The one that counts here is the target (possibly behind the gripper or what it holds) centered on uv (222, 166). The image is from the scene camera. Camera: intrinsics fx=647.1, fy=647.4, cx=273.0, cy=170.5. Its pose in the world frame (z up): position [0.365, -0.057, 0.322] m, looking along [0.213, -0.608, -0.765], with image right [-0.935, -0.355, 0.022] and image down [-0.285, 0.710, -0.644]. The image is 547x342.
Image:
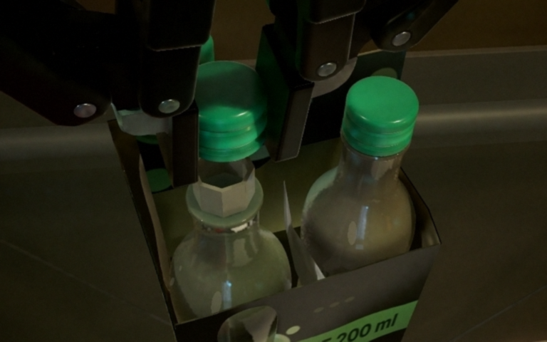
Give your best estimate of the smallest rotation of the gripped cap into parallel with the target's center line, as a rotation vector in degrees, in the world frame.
[-1, -1, 0]
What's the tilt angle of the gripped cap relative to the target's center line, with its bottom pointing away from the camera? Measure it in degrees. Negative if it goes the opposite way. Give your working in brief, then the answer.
If it were straight, the gripped cap would be seen about 44° from end-on
It's seen about 45° from end-on
Its top leans 45 - 44 = 1° away from the camera, so its bottom points towards the camera
So: -1
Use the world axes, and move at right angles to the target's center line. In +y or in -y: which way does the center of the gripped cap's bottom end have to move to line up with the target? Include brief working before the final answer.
Move right ≈ -1.2 mm, along [-0.90, -0.44, 0.00]
Move away from the camera ≈ 4.1 mm, along [0.44, -0.90, 0.00]
y: -1.2 × -0.44 + 4.1 × -0.9 = -3.2 mm
So: -y
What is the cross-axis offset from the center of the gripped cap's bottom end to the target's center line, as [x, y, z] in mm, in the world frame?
[2.8, -3.2, 0.0]
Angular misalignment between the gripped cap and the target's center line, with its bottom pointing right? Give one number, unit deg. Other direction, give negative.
+1
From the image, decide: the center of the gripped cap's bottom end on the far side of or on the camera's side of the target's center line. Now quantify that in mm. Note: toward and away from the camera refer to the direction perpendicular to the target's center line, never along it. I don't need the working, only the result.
Camera's side, 4.1 mm
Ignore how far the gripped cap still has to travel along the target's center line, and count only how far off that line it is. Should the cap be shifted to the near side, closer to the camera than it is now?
No
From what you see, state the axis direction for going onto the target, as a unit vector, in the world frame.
[0.00, 0.00, -1.00]
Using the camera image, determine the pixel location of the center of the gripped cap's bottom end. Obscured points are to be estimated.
[224, 130]
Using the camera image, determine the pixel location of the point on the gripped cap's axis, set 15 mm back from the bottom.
[221, 91]
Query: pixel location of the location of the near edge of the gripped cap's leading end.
[226, 163]
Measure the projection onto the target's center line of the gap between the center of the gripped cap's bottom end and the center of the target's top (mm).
20.8 mm
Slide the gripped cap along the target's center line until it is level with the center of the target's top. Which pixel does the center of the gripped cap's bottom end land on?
[226, 176]
